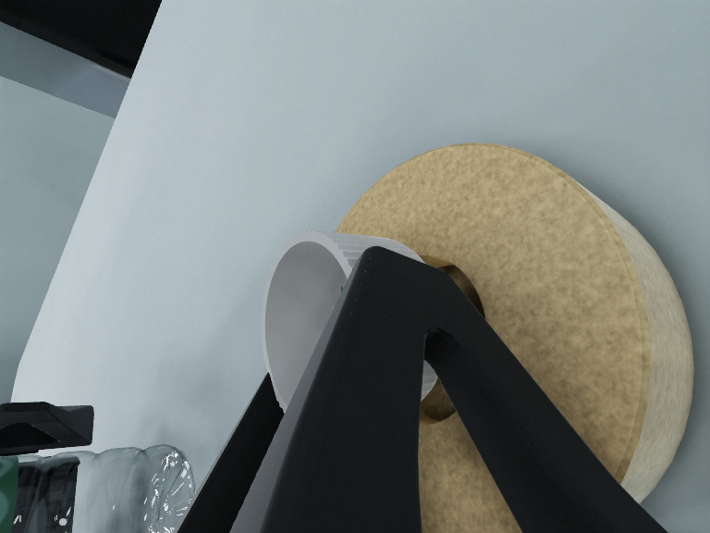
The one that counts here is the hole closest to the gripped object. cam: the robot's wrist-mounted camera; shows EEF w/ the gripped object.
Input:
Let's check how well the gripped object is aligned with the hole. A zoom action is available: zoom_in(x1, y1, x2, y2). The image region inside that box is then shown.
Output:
zoom_in(190, 193, 530, 533)
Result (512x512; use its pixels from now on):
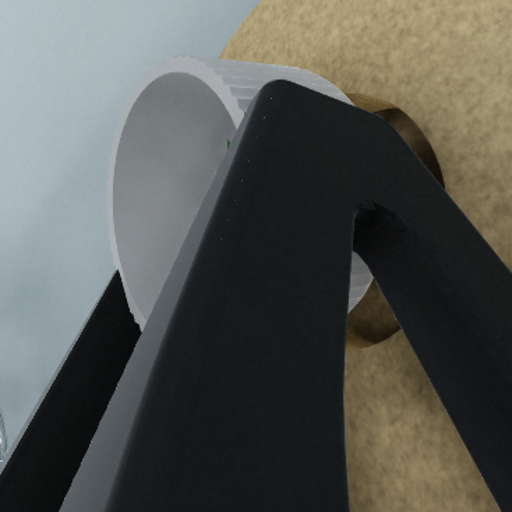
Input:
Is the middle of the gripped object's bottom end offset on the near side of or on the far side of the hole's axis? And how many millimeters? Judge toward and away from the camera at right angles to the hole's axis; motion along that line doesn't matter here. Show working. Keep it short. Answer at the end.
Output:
Leading end at [293, 197], hole at [335, 216]
Gap along the axis ≈ 8.2 mm
Pushed straight in, it lands at [338, 203]
Its miss has a component of 1.3 px to the near side
Scale that way ≈ 5.92 px/mm
Offset = 1.3 / 5.92 = 0.2 mm
=> 0.2 mm to the near side
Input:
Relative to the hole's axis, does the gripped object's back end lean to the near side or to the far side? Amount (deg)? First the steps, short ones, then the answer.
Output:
If it were straight, the gripped object would be seen about 45° from end-on
It's seen about 49° from end-on
Its back end leans 49 - 45 = 4° to the far side, so its leading end points to the near side
=> 4° to the far side
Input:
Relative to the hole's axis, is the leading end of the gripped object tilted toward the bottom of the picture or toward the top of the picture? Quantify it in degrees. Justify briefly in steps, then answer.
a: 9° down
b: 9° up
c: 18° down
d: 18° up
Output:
Leading end at [293, 197]
10 mm back along its center line: [225, 201]
If it were straight, that would be at [230, 187]
The difference has a component of 14.7 px toward the bottom of the picture
At about 9.11 px/mm, that's 14.7 / 9.11 = 1.6 mm
Its back end leans asin(1.6 / 10) = 9° that way, so its leading end points toward the top of the picture
=> b
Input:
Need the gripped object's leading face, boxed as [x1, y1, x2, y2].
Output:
[221, 69, 393, 329]
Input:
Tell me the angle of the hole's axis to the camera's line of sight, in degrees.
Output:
41
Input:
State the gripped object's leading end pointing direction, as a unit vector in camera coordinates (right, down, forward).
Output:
[0.80, 0.03, 0.60]
